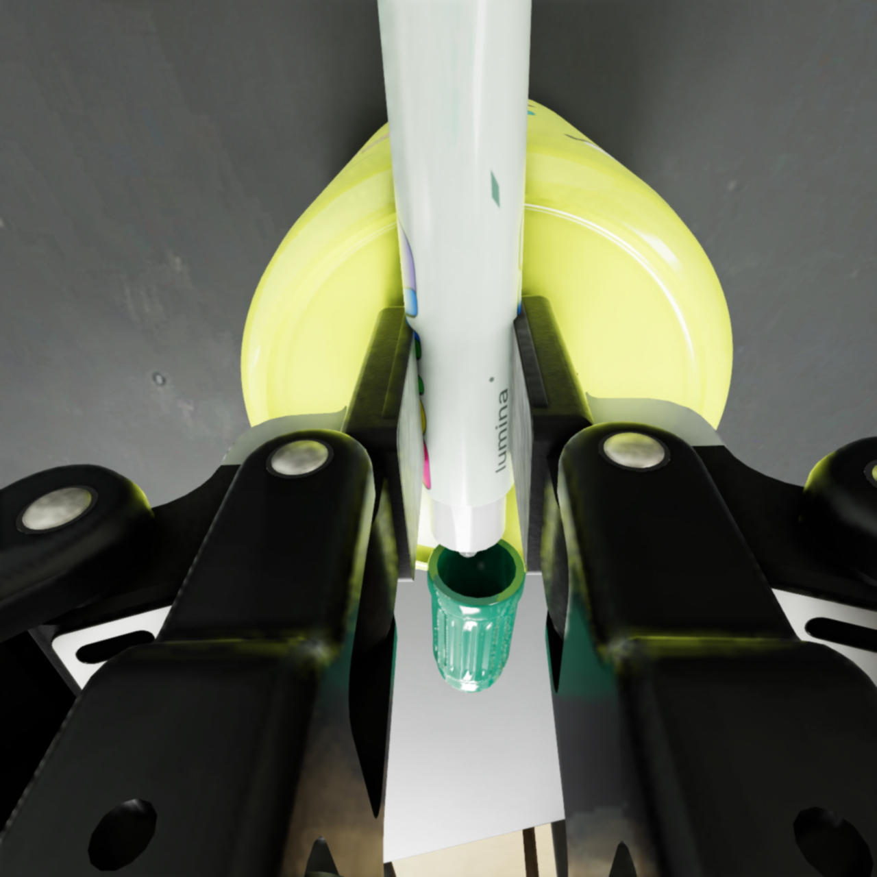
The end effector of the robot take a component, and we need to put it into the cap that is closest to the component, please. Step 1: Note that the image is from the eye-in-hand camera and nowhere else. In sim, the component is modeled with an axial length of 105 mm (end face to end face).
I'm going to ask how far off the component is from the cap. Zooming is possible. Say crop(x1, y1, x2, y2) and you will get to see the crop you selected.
crop(300, 300, 650, 650)
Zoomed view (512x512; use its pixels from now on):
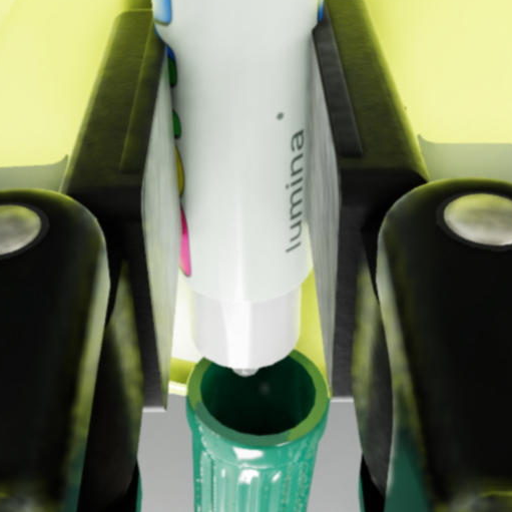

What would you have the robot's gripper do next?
Swing the component's tail end 3° right, pivoting on its leading end. Move the component 2 mm right and 2 mm towards the camera. Then guide it straight in.

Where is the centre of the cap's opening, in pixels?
[257, 389]

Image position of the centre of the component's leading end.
[245, 371]

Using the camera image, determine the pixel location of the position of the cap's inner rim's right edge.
[316, 393]

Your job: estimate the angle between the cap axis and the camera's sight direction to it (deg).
42

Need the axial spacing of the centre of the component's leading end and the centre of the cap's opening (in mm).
1

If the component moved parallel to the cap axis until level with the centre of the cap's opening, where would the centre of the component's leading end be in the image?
[245, 379]

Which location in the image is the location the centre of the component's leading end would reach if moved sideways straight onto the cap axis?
[258, 381]

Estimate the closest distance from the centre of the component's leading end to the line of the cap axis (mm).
2
